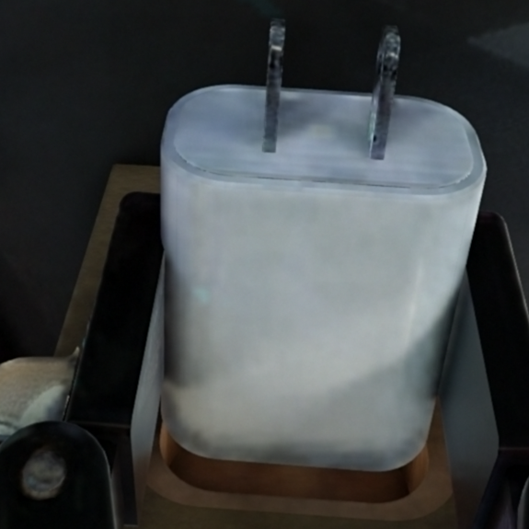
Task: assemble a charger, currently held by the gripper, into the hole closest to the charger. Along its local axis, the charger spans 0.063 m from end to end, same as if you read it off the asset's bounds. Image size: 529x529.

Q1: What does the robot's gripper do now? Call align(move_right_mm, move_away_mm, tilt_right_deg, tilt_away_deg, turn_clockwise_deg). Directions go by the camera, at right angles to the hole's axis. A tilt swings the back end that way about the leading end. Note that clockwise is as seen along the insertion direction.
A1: align(0.3, -0.1, -1, 1, 0)
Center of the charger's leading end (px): [293, 403]
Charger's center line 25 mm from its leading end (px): [307, 274]
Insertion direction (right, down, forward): [-0.03, 0.86, 0.51]
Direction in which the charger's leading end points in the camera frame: [-0.04, 0.85, 0.53]
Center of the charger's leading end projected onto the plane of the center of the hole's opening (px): [291, 428]
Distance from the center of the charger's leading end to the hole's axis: 0.3 mm
